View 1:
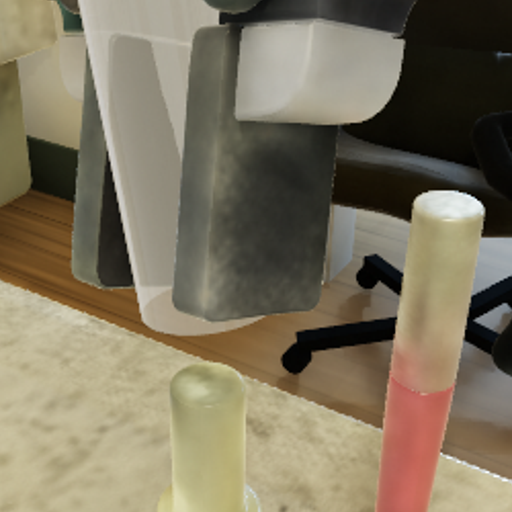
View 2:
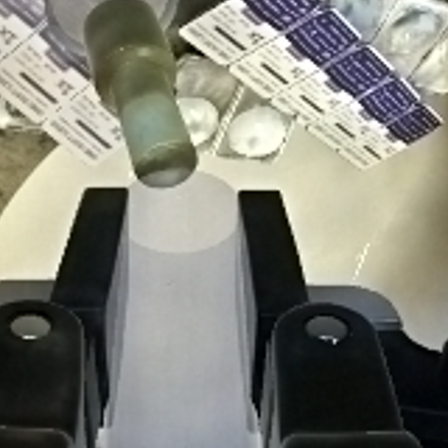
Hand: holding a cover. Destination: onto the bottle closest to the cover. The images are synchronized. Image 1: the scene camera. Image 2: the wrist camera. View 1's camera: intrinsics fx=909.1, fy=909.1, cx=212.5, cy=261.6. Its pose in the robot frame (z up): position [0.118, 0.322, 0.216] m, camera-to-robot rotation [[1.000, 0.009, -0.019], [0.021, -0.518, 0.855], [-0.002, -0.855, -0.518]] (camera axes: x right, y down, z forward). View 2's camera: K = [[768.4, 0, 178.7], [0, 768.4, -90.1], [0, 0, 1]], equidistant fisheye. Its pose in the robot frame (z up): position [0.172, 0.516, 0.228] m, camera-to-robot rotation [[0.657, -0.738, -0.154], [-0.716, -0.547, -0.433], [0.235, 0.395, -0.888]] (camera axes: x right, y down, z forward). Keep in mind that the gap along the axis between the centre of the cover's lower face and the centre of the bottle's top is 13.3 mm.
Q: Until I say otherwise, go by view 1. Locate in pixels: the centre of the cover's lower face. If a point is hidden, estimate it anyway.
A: [211, 303]
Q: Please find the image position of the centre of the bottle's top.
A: [207, 382]
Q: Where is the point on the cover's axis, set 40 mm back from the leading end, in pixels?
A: [165, 34]
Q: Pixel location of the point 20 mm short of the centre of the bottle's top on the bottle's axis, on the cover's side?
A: [206, 273]
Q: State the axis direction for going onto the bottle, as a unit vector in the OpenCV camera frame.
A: [0.00, 0.86, 0.52]
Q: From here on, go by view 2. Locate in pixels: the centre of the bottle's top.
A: [167, 168]
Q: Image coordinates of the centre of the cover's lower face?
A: [178, 213]
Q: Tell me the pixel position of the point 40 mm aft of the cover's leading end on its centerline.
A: [180, 420]
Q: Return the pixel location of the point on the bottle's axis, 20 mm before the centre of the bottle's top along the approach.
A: [195, 247]
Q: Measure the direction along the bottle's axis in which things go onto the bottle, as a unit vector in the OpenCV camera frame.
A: [-0.24, -0.40, 0.89]
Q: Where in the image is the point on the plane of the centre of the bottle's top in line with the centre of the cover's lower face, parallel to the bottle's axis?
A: [161, 162]
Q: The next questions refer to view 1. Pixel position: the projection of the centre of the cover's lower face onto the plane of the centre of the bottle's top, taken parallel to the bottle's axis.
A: [211, 374]
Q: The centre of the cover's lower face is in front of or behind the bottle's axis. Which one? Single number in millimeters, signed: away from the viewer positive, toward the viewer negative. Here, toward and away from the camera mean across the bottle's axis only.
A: 2.0
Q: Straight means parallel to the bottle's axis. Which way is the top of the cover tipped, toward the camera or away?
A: away
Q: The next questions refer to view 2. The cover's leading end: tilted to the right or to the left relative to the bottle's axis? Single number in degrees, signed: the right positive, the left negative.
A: 13
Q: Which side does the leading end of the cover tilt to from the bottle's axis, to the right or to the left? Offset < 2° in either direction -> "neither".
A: Right
